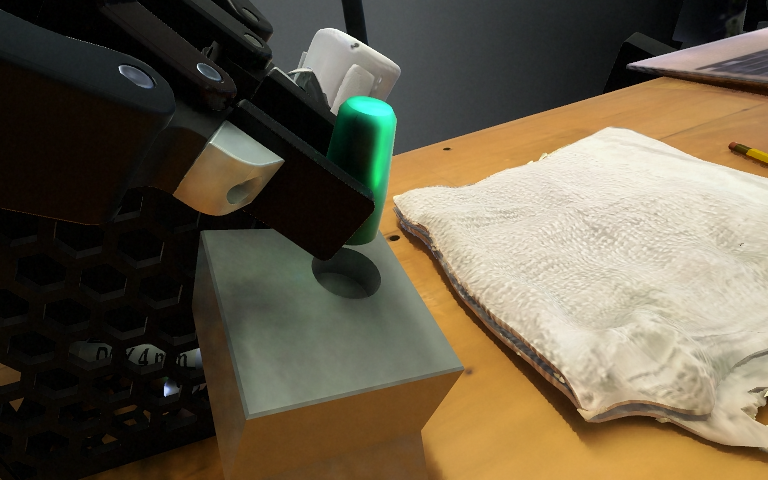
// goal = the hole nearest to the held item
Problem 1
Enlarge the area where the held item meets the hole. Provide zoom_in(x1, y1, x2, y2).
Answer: zoom_in(190, 50, 520, 380)
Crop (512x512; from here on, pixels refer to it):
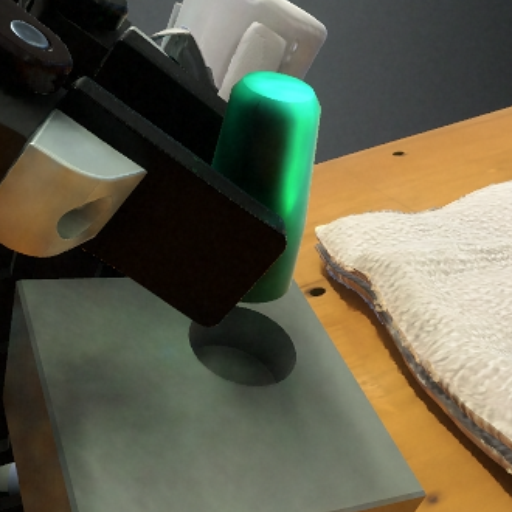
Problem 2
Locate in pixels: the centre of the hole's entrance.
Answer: [243, 343]
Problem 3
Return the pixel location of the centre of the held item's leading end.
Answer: [242, 271]
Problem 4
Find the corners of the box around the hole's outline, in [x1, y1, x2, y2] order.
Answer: [188, 305, 296, 386]
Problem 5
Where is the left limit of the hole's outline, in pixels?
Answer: [189, 324]
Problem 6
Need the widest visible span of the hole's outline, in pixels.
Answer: 113 px
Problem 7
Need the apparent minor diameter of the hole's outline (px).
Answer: 75 px
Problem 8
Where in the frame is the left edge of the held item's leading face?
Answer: [194, 258]
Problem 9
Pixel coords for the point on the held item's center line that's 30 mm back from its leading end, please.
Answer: [276, 115]
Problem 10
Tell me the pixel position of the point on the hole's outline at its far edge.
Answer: [254, 310]
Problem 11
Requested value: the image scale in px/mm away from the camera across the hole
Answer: 3.4
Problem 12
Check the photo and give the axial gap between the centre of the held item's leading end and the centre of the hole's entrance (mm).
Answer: 17.3 mm
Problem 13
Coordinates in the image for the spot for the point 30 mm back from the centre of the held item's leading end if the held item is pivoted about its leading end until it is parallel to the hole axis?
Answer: [295, 121]
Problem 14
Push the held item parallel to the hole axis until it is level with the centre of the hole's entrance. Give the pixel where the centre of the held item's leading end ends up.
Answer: [218, 340]
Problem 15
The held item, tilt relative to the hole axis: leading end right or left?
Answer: right
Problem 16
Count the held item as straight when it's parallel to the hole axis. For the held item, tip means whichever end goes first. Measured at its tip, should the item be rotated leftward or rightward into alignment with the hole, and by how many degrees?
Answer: Leftward, 6°
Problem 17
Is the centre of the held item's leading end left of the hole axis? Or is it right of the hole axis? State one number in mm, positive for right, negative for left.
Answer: -4.7
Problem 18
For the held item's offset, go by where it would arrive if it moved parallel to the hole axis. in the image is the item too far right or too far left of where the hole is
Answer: too far left
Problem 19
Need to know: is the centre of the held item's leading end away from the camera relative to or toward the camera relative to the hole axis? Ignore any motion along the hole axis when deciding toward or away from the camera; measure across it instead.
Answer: toward
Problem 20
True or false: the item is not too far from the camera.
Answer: True
